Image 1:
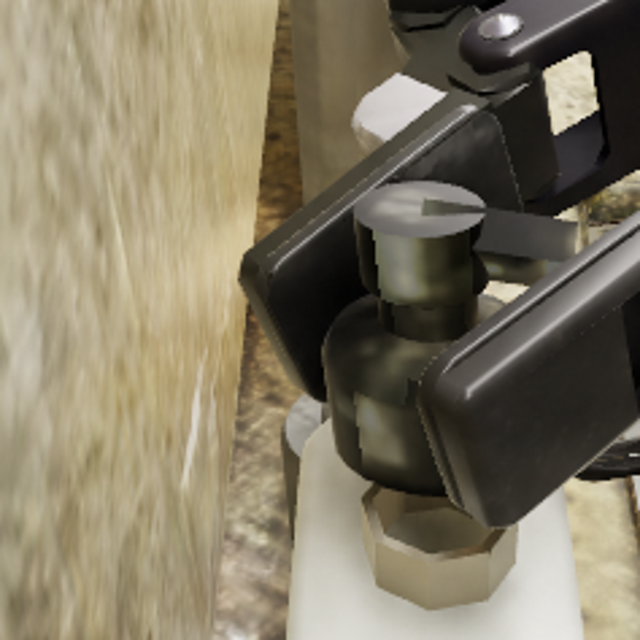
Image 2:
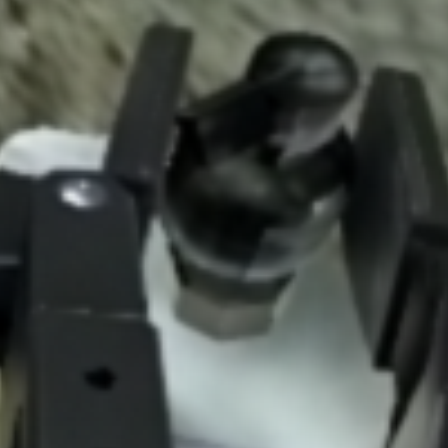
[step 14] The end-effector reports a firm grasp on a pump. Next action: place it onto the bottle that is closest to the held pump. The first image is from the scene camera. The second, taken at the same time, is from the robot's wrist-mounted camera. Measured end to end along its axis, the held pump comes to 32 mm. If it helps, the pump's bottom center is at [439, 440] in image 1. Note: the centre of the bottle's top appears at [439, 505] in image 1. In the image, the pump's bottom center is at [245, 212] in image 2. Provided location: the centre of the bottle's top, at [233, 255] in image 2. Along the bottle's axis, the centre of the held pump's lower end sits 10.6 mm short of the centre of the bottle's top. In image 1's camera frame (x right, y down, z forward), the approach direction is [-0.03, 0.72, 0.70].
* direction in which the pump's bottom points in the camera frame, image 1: [0.05, 0.78, 0.62]
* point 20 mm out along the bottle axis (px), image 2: [250, 167]
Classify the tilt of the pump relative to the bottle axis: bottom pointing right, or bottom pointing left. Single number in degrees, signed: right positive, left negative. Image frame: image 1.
4
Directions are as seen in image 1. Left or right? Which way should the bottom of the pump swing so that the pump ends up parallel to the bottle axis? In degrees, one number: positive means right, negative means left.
-4
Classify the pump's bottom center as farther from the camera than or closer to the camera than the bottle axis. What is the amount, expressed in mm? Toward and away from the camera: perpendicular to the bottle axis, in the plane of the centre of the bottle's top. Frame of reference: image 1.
farther, 1 mm
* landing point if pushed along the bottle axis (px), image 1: [439, 502]
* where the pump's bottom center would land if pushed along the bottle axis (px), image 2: [236, 257]
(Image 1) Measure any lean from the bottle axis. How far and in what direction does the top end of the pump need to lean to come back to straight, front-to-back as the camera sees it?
6° toward the camera
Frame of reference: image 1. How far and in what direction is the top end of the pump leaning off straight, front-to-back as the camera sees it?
6° away from the camera
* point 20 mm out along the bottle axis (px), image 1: [439, 382]
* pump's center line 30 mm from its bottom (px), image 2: [304, 69]
